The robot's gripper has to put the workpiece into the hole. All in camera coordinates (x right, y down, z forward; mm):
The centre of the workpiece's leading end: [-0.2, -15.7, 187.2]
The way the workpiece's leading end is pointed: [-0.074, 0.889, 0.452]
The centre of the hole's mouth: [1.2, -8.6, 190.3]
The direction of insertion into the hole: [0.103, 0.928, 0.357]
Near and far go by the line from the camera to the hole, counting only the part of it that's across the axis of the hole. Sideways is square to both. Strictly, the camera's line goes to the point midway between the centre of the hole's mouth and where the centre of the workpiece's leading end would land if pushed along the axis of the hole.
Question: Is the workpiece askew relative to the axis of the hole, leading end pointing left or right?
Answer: Left
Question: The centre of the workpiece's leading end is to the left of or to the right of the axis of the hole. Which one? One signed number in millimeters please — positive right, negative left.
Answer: -0.6
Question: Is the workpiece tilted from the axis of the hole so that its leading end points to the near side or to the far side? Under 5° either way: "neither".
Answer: Far side
